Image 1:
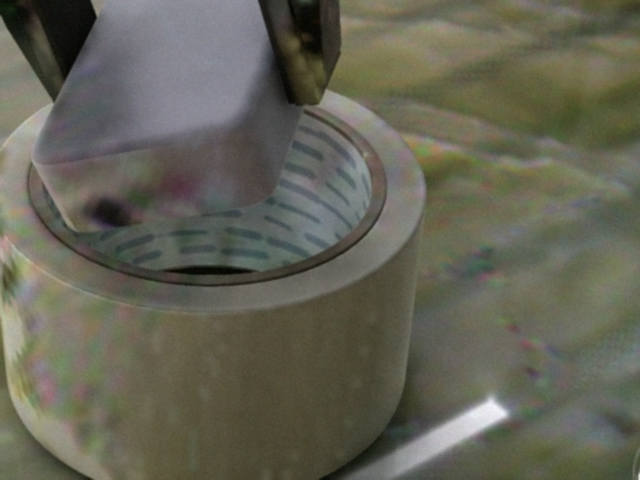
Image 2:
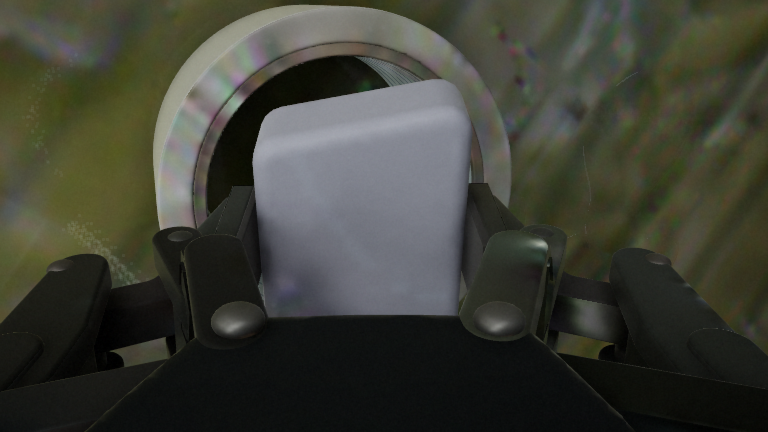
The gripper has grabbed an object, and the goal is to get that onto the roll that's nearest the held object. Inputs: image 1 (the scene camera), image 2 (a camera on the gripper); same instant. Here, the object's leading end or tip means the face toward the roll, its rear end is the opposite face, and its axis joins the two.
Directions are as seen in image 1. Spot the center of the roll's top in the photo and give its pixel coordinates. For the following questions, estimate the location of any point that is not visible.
(209, 174)

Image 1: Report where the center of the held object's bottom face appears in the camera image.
(209, 118)

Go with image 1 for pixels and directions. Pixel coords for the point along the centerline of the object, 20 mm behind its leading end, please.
(179, 49)

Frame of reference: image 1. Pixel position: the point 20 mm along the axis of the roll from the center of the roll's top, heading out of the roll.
(210, 98)

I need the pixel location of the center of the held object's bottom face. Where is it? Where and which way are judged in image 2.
(362, 211)

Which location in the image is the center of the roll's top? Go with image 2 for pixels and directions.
(347, 194)

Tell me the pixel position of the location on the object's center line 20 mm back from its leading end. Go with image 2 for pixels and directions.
(362, 253)

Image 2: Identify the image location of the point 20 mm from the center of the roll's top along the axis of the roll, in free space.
(367, 213)

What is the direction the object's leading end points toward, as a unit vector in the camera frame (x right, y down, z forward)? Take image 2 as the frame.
[-0.03, -0.49, 0.87]

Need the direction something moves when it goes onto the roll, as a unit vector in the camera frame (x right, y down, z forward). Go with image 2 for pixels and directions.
[-0.29, -0.26, 0.92]

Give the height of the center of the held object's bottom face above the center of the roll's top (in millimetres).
15.3 mm

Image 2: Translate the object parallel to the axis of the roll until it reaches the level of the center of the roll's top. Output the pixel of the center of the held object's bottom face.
(347, 197)

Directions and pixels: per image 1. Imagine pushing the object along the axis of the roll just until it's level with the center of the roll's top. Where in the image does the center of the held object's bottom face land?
(208, 175)

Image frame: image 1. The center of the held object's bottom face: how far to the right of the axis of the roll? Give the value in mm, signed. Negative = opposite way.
-0.2

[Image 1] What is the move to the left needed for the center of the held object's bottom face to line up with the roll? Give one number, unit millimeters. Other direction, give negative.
-0.2

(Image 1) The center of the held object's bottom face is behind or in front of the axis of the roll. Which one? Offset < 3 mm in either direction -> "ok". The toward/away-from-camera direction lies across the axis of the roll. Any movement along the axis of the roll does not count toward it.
ok

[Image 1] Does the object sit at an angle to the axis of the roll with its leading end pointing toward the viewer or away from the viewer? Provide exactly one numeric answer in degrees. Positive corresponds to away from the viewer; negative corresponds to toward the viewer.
+8

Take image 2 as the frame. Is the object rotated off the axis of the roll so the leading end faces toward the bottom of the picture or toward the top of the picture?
Up

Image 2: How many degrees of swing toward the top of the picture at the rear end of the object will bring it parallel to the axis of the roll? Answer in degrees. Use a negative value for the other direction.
+13
